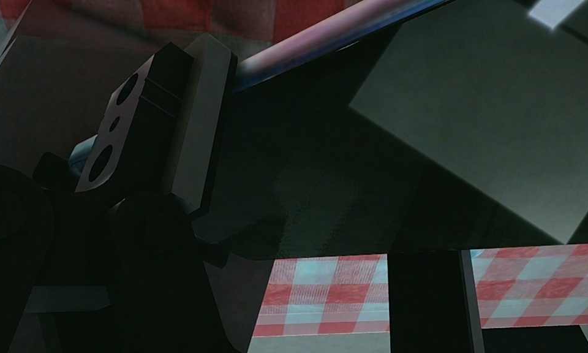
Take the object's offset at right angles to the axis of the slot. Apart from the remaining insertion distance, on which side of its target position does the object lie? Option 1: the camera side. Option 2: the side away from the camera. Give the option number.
2
